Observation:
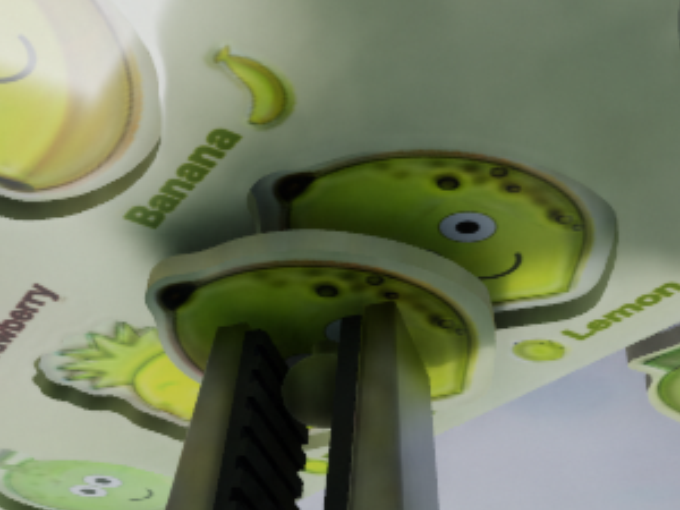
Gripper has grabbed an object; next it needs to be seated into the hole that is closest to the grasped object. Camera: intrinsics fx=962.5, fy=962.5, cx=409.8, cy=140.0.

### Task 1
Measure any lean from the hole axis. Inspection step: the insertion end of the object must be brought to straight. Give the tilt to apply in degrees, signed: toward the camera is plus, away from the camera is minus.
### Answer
4°
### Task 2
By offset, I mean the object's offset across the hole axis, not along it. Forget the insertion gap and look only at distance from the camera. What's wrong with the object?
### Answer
Too far from the camera.
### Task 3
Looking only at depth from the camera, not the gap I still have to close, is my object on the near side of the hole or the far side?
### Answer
It's on the far side.
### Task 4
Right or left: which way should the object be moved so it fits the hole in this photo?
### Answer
right
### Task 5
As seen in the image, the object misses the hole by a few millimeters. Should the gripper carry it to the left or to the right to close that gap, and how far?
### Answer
To the right, 15.3 mm
